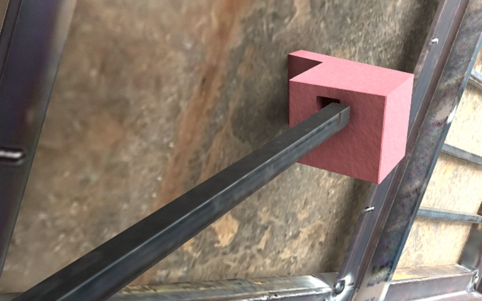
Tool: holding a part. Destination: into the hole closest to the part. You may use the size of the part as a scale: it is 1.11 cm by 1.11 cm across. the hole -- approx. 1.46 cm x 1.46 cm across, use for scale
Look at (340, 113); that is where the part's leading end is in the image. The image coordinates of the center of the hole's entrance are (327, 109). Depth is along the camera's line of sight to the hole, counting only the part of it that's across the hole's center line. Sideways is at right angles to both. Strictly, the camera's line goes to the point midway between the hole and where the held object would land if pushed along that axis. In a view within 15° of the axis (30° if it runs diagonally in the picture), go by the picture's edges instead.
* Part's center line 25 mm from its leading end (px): (319, 127)
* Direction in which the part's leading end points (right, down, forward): [0.59, -0.35, 0.72]
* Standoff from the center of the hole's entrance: 1.7 mm
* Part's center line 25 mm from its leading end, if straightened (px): (319, 128)
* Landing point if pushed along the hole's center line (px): (341, 112)
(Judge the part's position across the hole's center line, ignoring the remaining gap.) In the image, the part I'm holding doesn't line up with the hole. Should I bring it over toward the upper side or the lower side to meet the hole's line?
upper
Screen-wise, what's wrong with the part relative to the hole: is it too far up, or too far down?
It's too far down on the screen.
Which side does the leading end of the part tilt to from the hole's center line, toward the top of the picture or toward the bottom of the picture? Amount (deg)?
1.2° down
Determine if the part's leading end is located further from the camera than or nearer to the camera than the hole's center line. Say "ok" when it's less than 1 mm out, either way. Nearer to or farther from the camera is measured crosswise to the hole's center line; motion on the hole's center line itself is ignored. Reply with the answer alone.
Nearer
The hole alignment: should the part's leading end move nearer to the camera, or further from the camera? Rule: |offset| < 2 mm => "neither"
Further
